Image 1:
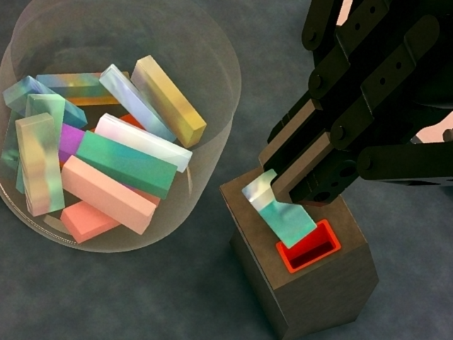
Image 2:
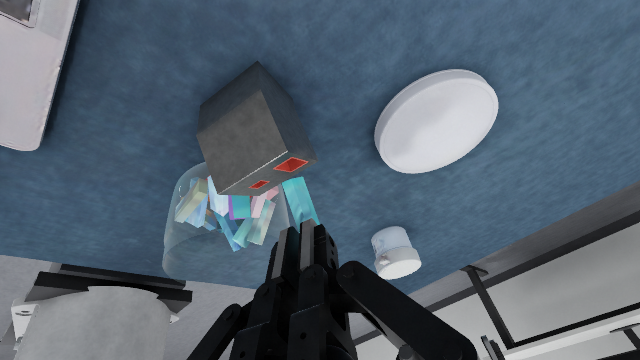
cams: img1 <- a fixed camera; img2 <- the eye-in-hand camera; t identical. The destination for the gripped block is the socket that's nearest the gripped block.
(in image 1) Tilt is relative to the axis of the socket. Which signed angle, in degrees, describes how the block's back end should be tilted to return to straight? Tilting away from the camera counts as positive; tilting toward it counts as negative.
-7°
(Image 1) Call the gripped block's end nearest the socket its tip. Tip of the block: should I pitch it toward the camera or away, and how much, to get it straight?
Away, 7°
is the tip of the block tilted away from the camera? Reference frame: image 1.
no
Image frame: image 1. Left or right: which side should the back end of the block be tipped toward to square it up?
Right
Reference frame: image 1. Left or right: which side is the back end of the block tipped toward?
Left
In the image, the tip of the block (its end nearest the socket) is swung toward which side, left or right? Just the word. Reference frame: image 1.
right
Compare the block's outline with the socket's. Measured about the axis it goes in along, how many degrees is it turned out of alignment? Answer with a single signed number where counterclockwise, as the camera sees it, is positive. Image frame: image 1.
+8 degrees
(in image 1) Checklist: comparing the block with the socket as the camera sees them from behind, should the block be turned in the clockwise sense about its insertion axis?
Yes
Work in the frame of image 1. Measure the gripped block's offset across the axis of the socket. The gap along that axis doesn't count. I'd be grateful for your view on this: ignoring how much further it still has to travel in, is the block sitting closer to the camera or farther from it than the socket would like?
farther
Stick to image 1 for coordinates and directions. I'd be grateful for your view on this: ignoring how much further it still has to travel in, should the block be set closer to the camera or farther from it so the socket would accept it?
closer
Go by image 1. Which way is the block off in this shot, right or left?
It's off to the left.
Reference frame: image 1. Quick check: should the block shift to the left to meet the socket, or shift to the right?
It should shift to the right.
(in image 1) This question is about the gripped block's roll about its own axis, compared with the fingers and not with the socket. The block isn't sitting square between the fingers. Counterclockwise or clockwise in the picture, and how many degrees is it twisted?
Counterclockwise, 14°
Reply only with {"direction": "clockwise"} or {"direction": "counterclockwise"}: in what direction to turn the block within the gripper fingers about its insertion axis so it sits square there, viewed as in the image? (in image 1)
{"direction": "clockwise"}
